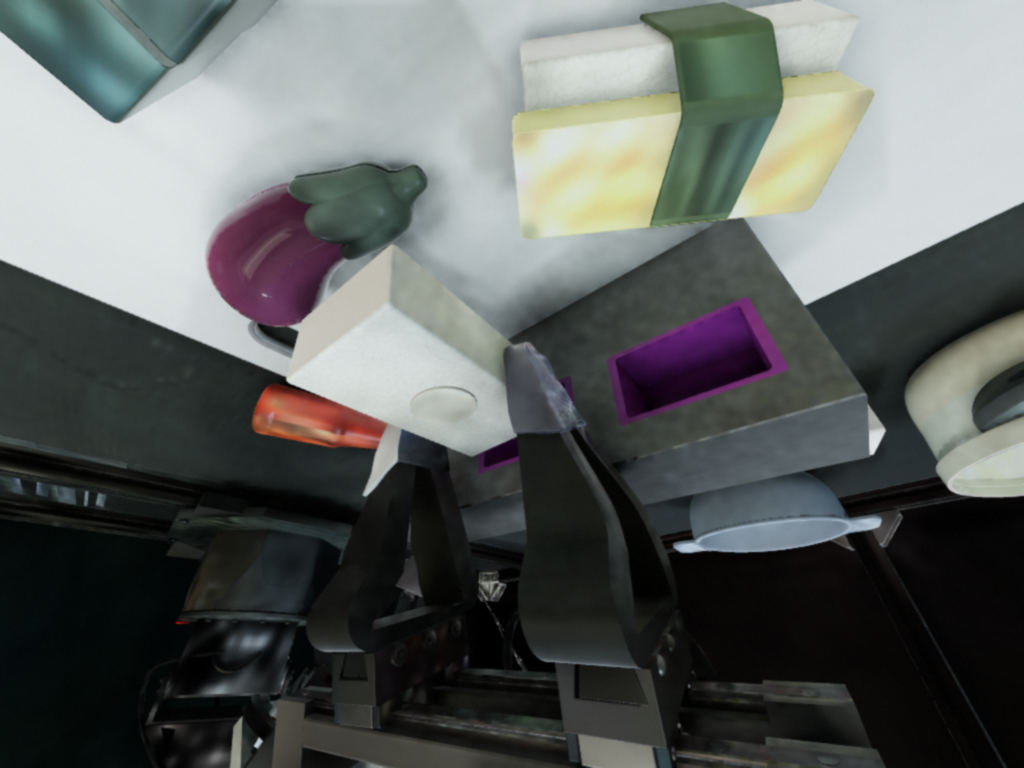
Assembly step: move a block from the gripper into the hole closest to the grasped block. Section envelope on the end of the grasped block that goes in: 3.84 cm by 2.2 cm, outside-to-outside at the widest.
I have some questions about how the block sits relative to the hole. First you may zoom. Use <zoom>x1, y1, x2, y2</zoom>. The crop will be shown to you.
<zoom>260, 190, 660, 590</zoom>
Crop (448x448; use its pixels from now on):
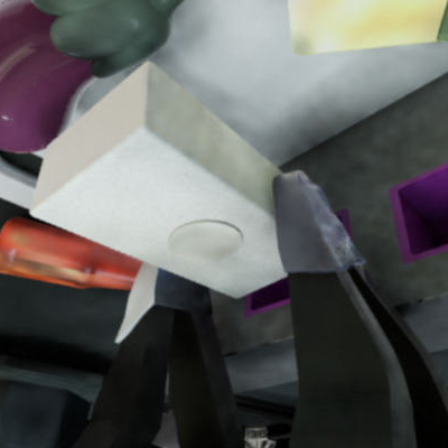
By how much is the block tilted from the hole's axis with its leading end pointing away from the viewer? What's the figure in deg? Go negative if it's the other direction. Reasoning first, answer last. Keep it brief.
If it were straight, the block would be seen about 49° from end-on
It's seen about 42° from end-on
Its rear end leans 49 - 42 = 7° toward the viewer, so its leading end points away from the viewer
Answer: 7
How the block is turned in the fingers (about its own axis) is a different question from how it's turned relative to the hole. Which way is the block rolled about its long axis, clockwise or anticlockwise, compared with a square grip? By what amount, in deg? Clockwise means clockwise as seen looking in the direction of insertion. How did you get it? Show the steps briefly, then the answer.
Across its leading end, its midline runs from (234, 272) to (325, 228)
Square in the fingers, that would run from (234, 266) to (326, 233)
So it's rolled about 6° anticlockwise
Answer: Anticlockwise, 6°
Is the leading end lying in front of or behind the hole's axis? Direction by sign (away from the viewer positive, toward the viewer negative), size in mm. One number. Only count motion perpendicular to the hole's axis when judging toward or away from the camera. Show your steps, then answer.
Leading end at (277, 251), hole at (294, 263)
Gap along the axis ≈ 11.6 mm
Pushed straight in, it lands at (297, 264)
Its miss has a component of 3.0 px toward the viewer
Scale that way ≈ 1.93 px/mm
Offset = 3.0 / 1.93 = 1.6 mm
Answer: -1.6
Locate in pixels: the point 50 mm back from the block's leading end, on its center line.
(164, 184)
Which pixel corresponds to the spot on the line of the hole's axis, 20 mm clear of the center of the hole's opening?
(258, 240)
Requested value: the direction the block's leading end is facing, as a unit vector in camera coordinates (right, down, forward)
[0.57, 0.40, 0.72]
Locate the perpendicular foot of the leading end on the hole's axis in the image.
(274, 250)
